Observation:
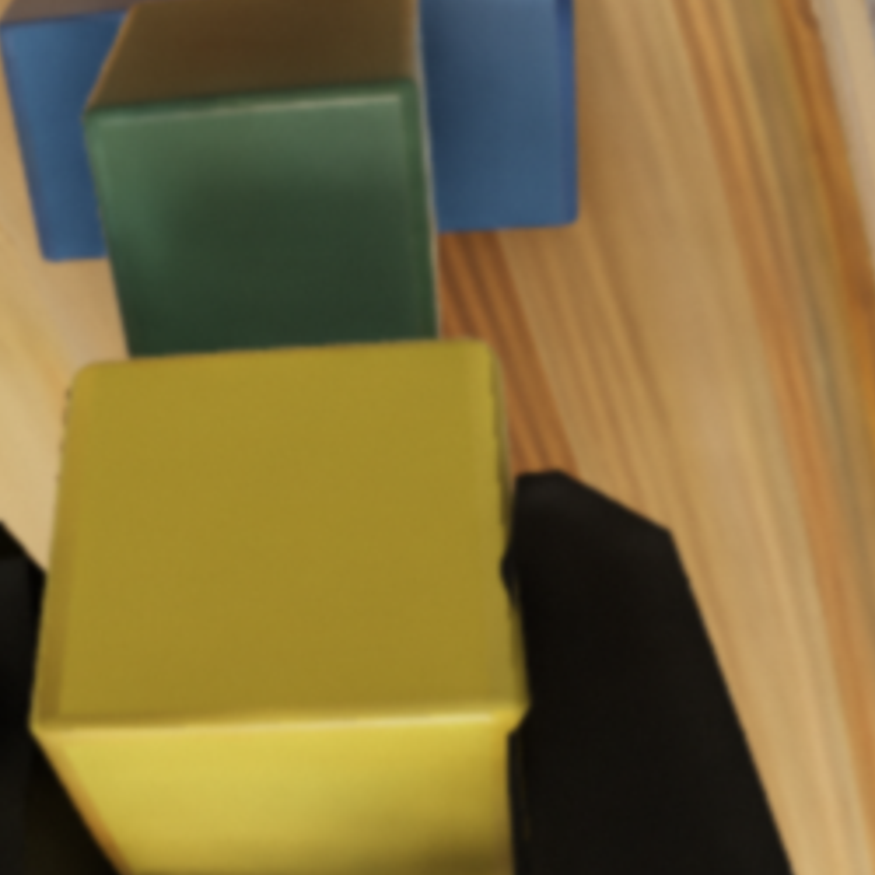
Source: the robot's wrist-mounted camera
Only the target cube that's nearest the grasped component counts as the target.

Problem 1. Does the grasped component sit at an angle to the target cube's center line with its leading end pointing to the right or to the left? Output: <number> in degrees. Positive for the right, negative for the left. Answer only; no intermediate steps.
-4
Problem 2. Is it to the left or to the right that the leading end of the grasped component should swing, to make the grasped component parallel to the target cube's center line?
Right
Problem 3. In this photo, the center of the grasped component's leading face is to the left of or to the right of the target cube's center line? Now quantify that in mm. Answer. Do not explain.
Right, 5 mm
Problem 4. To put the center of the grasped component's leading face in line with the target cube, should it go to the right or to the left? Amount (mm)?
Left, 5 mm
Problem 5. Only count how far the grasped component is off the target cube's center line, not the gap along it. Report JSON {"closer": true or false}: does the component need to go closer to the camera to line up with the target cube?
{"closer": true}
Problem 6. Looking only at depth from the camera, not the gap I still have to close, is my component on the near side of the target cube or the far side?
It's on the far side.
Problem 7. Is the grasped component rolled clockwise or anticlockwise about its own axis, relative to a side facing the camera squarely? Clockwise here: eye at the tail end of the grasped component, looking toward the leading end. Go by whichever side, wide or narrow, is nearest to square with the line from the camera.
Anticlockwise
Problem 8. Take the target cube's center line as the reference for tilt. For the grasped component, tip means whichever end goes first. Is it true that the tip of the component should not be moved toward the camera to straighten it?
Yes
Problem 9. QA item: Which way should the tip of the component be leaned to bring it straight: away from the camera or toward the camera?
The tip should be leaned 18° away from the camera.
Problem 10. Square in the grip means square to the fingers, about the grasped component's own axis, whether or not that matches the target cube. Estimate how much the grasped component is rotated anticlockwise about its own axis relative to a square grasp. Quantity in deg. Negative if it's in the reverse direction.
-6
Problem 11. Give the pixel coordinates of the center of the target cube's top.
(266,254)
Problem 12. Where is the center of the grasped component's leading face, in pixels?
(303,472)
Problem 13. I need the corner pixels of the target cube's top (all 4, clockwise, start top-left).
(75,112), (417,80), (442,386), (134,408)
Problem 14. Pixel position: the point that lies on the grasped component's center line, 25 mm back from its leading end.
(300,775)
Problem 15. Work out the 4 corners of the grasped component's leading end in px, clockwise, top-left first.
(64,355), (499,327), (502,569), (147,587)
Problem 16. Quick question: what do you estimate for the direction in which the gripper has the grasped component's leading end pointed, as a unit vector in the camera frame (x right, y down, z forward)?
[-0.01, -0.81, 0.59]
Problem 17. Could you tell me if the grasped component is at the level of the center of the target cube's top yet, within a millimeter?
No
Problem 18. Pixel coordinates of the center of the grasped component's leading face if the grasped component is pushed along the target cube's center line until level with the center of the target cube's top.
(317,296)
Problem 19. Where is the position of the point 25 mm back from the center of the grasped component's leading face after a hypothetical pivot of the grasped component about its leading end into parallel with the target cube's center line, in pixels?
(285,705)
